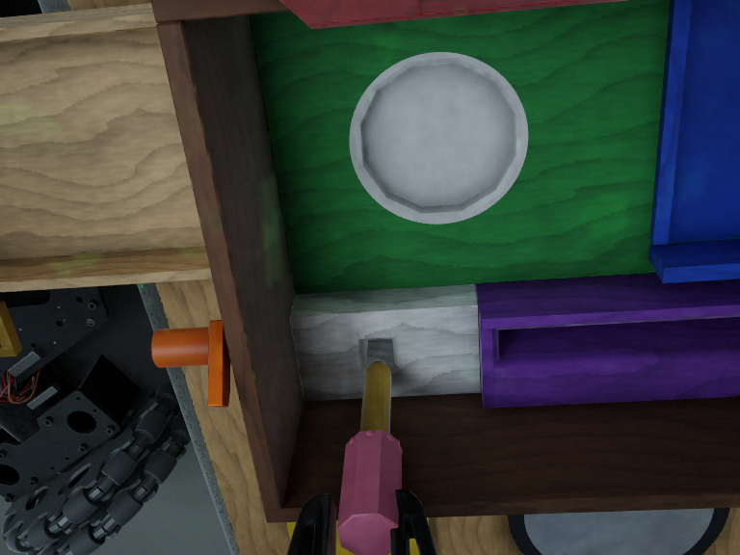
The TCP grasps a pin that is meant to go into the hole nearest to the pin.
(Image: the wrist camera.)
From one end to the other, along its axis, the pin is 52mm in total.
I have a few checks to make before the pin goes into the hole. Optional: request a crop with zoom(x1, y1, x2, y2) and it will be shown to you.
zoom(310, 310, 440, 440)
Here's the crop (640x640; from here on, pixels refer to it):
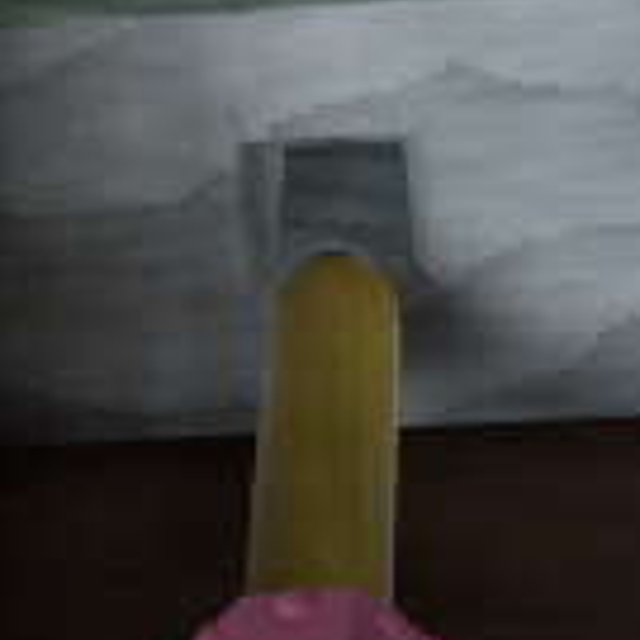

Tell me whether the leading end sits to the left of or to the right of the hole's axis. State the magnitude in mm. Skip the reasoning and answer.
right, 0.1 mm

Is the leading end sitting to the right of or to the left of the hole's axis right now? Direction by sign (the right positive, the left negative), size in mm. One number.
0.1

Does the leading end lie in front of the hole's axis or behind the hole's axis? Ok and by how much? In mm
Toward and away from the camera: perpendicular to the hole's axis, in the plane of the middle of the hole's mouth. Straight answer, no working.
behind, 2.3 mm

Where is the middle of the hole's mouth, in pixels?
(337, 217)

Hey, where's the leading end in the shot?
(336, 274)

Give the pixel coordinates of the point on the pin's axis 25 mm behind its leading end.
(317, 620)

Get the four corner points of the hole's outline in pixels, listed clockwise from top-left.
(244, 151), (415, 142), (428, 282), (262, 291)

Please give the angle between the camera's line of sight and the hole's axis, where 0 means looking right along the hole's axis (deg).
34 degrees

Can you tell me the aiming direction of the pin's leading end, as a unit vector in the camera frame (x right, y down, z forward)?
[0.04, -0.49, 0.87]

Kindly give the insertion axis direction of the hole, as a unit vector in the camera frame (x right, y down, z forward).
[0.05, -0.48, 0.88]

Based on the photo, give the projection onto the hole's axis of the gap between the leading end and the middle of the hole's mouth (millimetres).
1.5 mm

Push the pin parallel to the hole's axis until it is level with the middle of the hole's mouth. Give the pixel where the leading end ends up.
(337, 256)

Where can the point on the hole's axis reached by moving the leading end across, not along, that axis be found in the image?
(336, 235)
